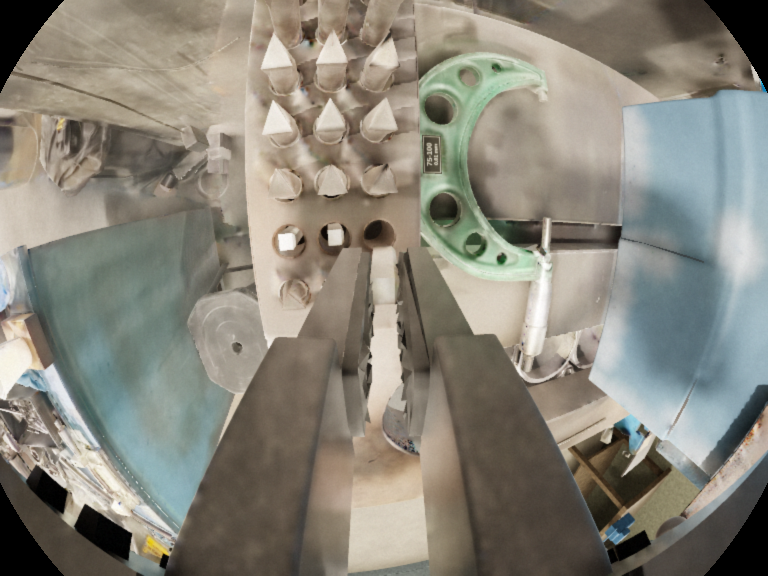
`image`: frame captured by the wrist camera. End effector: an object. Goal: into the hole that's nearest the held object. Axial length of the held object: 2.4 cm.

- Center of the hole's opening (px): [379, 235]
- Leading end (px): [384, 256]
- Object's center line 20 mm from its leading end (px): [384, 284]
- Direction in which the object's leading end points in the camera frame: [0.00, -0.41, 0.91]
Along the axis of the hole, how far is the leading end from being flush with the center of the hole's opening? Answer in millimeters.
Hard to tell when looking along the axis: about 20 to 33 mm. A look from the side would settle it.
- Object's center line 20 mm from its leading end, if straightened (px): [401, 274]
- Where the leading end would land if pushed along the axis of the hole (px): [369, 240]
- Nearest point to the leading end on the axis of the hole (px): [397, 249]
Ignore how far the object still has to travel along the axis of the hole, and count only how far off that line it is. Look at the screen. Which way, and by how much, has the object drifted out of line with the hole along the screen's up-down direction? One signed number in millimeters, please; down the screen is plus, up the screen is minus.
+1.8 mm
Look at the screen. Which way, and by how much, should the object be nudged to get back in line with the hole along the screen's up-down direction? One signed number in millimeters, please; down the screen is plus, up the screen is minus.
-1.8 mm
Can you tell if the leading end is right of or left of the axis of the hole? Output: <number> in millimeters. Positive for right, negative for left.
-3.6
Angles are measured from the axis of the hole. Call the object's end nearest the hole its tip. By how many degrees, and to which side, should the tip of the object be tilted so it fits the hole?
10.4° to the left
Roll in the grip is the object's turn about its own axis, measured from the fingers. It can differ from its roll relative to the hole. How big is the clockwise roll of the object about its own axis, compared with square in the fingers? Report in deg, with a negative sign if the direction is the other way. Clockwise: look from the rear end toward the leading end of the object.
0.1
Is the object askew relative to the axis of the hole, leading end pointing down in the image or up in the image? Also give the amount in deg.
Up, 6.3°
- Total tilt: 12.2°
